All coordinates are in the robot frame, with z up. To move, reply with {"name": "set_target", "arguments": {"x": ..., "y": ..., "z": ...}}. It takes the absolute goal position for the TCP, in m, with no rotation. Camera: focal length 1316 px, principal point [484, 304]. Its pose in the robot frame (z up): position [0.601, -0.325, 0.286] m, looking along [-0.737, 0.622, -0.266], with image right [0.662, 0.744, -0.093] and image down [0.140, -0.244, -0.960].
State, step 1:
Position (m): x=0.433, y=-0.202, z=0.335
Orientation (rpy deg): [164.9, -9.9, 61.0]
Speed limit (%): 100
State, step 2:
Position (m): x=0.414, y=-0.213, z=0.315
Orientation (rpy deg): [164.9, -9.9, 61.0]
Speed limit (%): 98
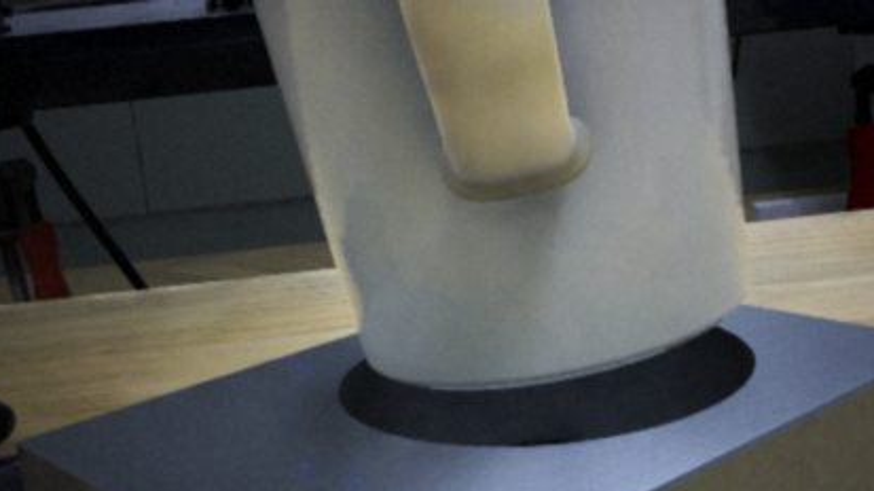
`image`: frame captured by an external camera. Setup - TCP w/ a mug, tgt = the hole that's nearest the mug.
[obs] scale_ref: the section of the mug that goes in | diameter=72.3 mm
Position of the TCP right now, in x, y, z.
x=0.414, y=-0.213, z=0.315
